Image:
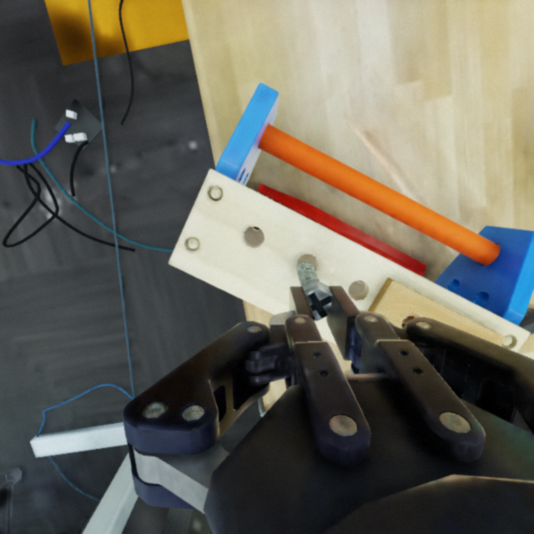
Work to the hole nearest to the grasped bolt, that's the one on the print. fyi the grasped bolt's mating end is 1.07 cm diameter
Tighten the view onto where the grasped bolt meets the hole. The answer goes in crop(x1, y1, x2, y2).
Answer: crop(260, 230, 360, 330)
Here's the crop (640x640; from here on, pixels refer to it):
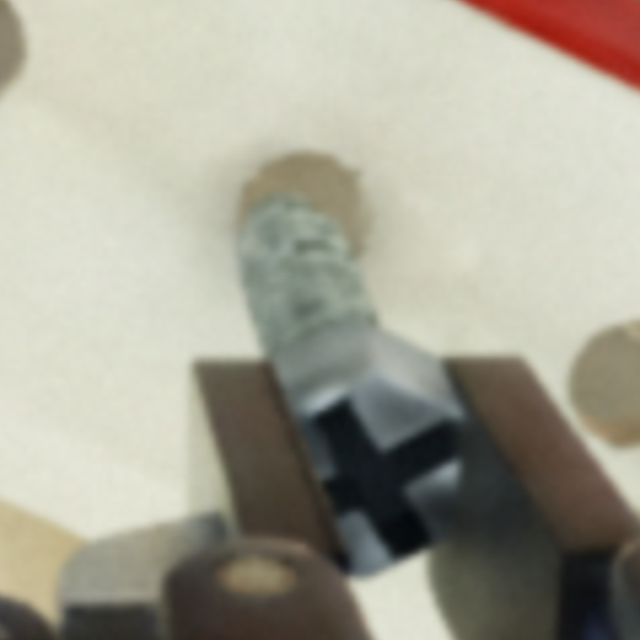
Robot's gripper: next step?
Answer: Swing the grasped bolt's back end 3° to the left and 12° toward the top of the picture, pivoting on its leading end. Move the grasped bolt 3.2 mm to the right. Then push it straight in.
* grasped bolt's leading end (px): [279, 221]
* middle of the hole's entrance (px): [304, 217]
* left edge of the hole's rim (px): [237, 217]
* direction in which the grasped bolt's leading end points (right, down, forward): [-0.04, -0.41, 0.91]
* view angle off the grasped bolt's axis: 25°
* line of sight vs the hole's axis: 13°
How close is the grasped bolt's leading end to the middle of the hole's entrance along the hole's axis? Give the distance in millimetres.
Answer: Can't tell exactly from nearly end-on: probably 0 to 9 mm. A look from the side would help.
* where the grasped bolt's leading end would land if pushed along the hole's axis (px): [274, 210]
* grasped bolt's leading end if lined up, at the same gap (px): [311, 229]
